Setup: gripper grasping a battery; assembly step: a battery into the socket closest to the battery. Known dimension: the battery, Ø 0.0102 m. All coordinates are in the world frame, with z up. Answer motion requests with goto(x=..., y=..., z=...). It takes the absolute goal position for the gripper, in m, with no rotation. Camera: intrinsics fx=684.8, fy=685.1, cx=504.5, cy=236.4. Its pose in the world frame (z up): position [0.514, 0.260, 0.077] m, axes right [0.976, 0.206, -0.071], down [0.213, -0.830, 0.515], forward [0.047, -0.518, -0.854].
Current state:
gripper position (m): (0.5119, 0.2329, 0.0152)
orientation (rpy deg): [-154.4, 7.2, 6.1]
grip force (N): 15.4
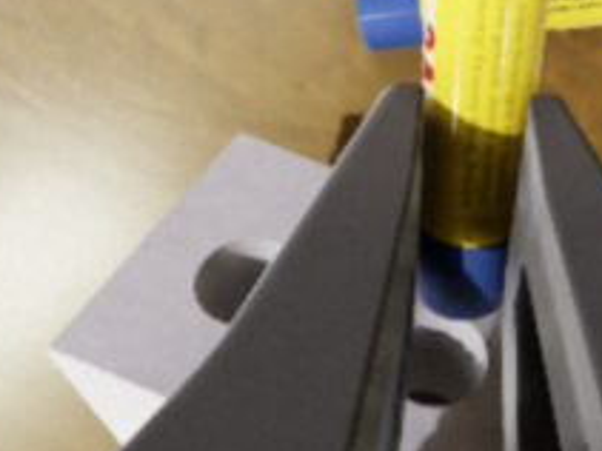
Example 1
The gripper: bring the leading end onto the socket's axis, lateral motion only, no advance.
goto(x=0.5103, y=0.2327, z=0.0157)
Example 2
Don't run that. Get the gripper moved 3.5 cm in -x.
goto(x=0.4769, y=0.2329, z=0.0152)
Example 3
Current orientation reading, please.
[-154.4, 7.2, 6.1]
